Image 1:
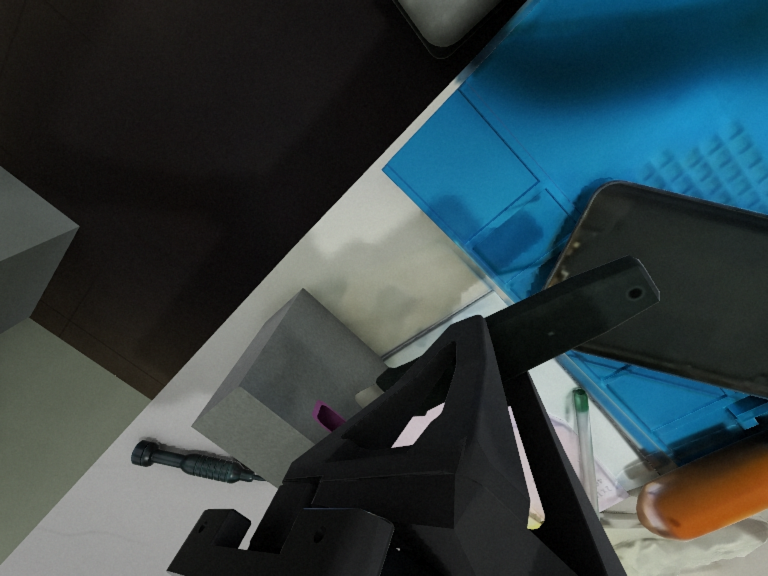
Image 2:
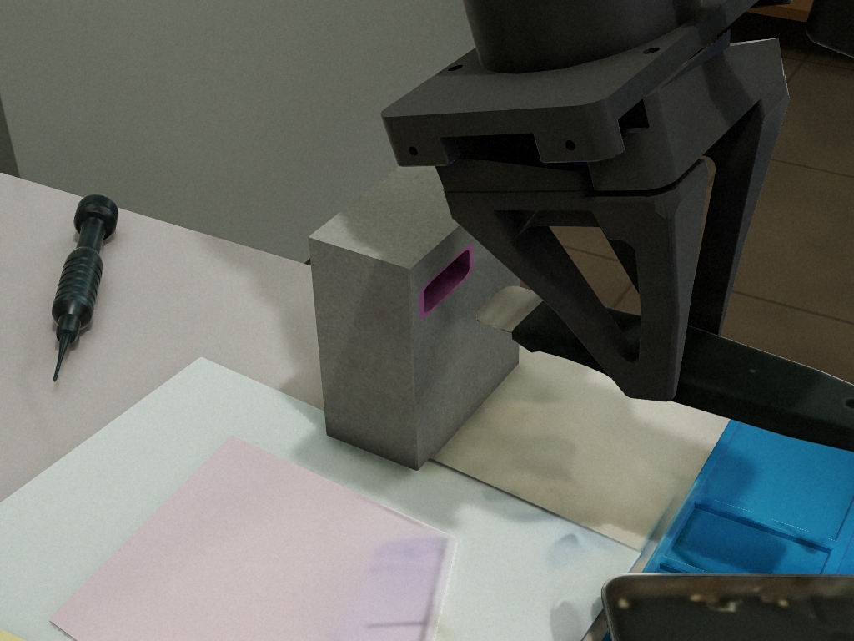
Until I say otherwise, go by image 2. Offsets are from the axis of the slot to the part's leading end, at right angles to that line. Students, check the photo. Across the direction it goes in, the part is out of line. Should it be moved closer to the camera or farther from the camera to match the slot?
Closer
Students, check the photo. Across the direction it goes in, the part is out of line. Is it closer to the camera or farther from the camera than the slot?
Farther
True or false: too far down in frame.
True
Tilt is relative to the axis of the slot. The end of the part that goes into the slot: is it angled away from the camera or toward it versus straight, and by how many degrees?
Away from the camera, 6°
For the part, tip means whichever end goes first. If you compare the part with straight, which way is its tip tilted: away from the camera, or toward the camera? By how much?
Away from the camera, 6 degrees
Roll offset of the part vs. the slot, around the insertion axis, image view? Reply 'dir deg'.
ccw 2
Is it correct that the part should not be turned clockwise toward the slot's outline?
No
